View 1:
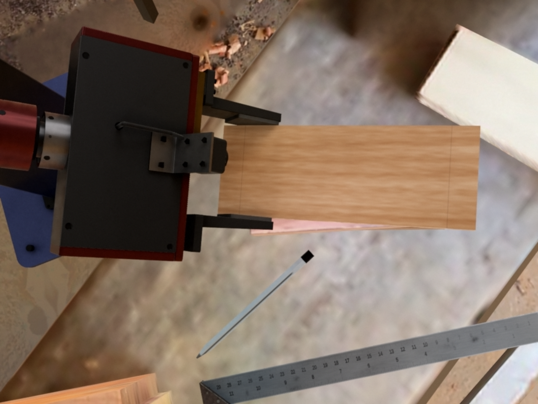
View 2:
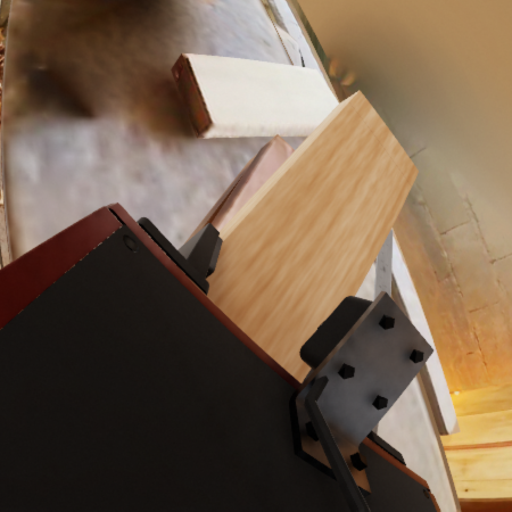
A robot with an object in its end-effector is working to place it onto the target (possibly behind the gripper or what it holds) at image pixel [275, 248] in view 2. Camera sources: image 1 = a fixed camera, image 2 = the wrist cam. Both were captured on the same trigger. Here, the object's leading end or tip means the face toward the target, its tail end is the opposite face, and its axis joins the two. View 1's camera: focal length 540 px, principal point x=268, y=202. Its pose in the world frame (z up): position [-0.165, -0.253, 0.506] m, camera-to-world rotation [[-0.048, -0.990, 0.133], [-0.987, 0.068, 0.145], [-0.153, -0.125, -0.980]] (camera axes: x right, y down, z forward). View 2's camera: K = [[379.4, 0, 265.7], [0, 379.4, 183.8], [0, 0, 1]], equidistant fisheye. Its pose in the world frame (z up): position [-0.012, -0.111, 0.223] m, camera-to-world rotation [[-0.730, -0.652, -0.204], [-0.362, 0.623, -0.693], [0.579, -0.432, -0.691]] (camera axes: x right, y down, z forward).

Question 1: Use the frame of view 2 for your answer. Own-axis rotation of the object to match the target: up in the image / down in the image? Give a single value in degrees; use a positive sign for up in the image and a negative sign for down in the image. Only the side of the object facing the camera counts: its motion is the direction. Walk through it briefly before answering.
Across its leading end, its midline runs from x=263, y=184 to x=342, y=276
Matched to the target, that would run from x=258, y=190 to x=345, y=269
So it's rolled about 8° up in the image
Answer: -8
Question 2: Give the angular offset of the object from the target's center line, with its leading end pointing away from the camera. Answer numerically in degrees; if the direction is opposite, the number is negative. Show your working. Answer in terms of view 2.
If it were straight, the object would be seen about 47° from end-on
It's seen about 40° from end-on
Its tail end leans 47 - 40 = 7° towards the camera, so its leading end points away from the camera
Answer: 7
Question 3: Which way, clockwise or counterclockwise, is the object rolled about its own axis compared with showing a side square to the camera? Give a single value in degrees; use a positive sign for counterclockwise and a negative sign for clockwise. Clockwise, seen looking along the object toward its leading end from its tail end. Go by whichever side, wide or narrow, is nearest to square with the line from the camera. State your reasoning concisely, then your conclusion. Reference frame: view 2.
Across its leading end, its midline runs from x=263, y=184 to x=342, y=276
Square to the camera, that would run from x=285, y=172 to x=323, y=293
So it's rolled about 29° counterclockwise
Answer: 29
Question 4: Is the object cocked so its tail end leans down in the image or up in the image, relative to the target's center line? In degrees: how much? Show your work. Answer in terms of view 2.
Leading end at x=304, y=232
20 mm back along its center line: x=327, y=225
If it were straight, that would be at x=328, y=219
The difference has a component of 4.4 px down in the image
At about 1.85 px/mm, that's 4.4 / 1.85 = 2.4 mm
Its tail end leans asin(2.4 / 20) = 7° that way, so its leading end points up in the image
Answer: 7° down
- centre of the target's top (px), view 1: x=346, y=183
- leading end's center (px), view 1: x=344, y=176
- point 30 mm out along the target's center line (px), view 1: x=345, y=177
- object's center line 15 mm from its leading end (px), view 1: x=341, y=174
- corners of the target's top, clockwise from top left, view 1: x=245, y=146, x=446, y=129, x=455, y=222, x=249, y=235
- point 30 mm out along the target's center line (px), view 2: x=307, y=231
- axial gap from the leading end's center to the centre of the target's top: 29.1 mm
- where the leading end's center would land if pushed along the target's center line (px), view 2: x=274, y=248
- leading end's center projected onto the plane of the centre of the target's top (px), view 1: x=345, y=182
